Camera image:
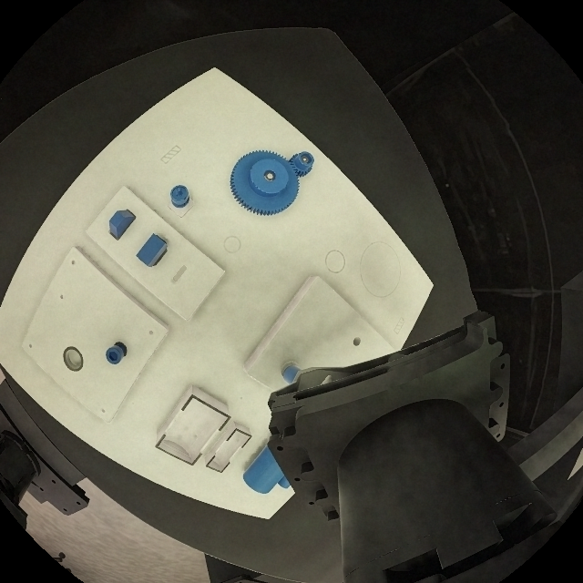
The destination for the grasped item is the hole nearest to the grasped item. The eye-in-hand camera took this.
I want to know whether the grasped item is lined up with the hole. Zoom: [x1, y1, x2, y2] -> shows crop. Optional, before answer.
[230, 310, 330, 410]
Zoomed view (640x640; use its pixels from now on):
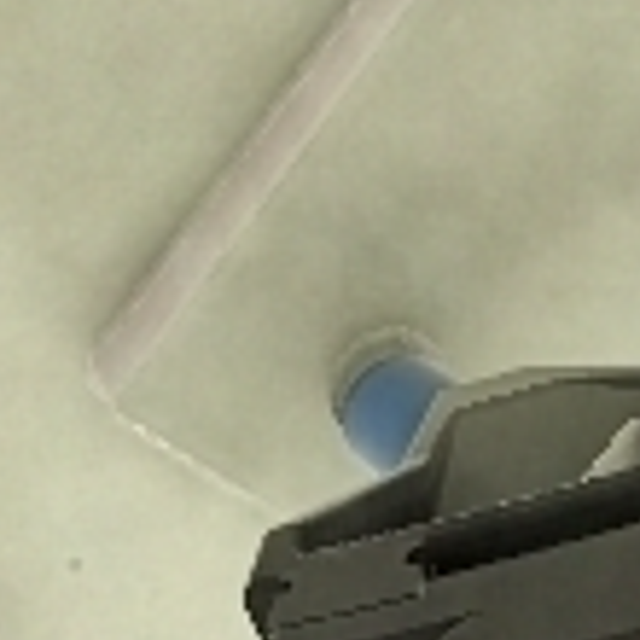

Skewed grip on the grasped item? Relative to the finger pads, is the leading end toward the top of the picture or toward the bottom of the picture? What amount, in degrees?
Hard to tell from this view: probably between 17 degrees up and 15 degrees down. I'd look again from closer, or from another side.

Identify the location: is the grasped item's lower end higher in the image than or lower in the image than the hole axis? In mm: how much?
higher, 0.5 mm

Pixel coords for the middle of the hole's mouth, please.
(387, 386)

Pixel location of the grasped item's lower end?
(399, 412)

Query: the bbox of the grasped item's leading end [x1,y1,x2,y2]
[340, 354, 455, 470]

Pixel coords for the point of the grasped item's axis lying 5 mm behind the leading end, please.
(413, 422)

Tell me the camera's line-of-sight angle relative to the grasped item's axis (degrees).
26 degrees

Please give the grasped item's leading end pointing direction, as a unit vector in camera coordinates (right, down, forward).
[-0.36, 0.05, 0.93]

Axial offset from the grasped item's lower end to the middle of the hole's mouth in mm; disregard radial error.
11.5 mm

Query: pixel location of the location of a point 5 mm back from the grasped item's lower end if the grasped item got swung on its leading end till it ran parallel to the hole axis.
(413, 425)
